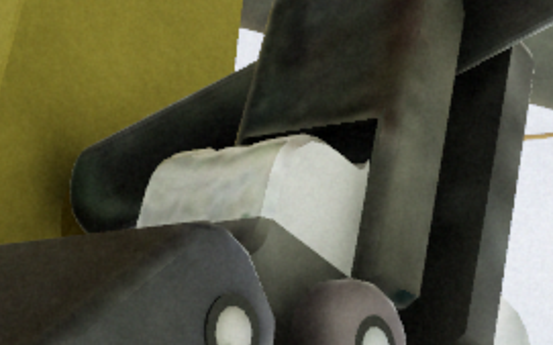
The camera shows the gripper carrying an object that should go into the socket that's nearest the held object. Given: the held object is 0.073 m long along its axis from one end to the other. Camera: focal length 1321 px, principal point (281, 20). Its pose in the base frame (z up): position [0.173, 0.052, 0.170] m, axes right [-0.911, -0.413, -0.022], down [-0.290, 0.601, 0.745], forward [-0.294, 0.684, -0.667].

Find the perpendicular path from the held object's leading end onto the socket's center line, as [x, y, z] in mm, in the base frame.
[-2.6, 1.5, 2.7]
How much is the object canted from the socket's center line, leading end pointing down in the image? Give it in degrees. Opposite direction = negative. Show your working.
Leading end at (90, 198)
50 mm back along its center line: (429, 26)
If it were straight, that would be at (441, 53)
The difference has a component of 28.8 px up in the image
At about 9.31 px/mm, that's 28.8 / 9.31 = 3.1 mm
Its back end leans asin(3.1 / 50) = 4° that way, so its leading end points down in the image
Final answer: +4
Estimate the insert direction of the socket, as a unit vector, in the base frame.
[0.51, 0.86, 0.00]
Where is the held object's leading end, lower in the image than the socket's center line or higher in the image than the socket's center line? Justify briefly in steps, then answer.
Leading end at (90, 198), socket at (97, 231)
Gap along the axis ≈ 1.1 mm
Pushed straight in, it lands at (84, 201)
Its miss has a component of 32.5 px up in the image
Scale that way ≈ 8.06 px/mm
Offset = 32.5 / 8.06 = 4.0 mm
Final answer: higher
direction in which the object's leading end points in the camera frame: [-0.79, 0.43, 0.43]
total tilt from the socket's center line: 4°
